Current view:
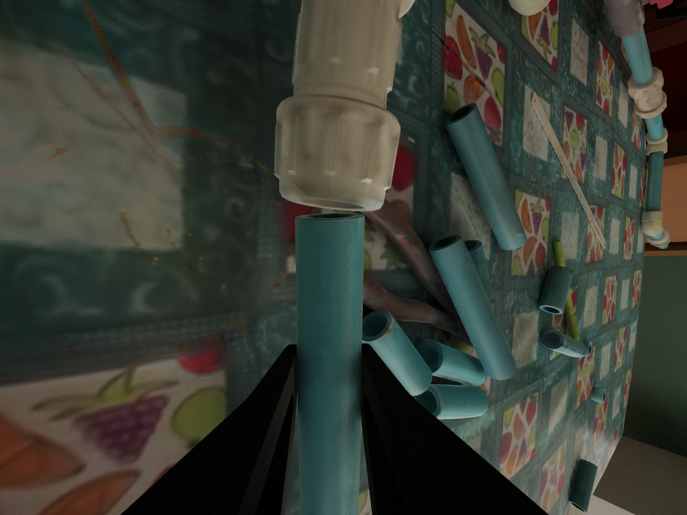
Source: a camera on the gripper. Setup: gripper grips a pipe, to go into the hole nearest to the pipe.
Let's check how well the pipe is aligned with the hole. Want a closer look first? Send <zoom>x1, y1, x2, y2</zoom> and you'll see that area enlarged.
<zoom>90, 50, 470, 430</zoom>
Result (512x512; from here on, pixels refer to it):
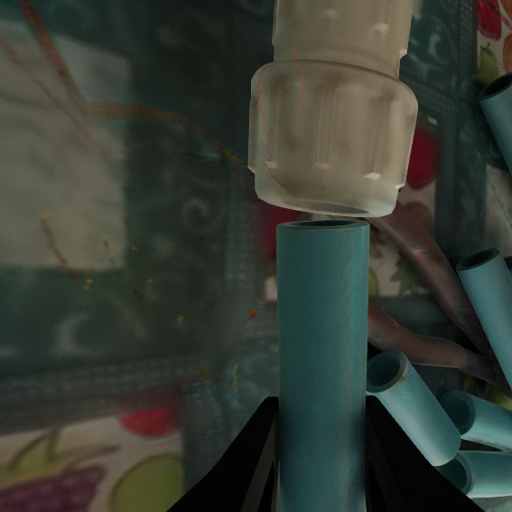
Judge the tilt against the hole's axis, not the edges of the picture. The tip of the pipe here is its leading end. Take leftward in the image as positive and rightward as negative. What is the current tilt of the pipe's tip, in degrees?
6°
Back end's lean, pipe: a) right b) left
a
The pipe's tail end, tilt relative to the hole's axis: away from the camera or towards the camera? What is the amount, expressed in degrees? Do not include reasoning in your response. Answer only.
7° away
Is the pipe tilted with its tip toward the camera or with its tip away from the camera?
It's tilted 7° with its tip toward the camera.
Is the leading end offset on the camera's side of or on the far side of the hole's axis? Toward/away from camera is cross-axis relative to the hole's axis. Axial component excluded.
camera's side
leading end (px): x=323, y=220
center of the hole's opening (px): x=325, y=208
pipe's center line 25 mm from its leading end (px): x=322, y=327
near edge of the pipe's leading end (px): x=323, y=223
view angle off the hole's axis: 84°
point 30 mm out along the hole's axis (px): x=312, y=325
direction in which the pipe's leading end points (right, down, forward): [0.01, -0.98, -0.18]
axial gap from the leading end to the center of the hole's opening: 4 mm
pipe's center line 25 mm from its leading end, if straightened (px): x=311, y=330
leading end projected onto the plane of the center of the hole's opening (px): x=325, y=201
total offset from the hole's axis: 12 mm
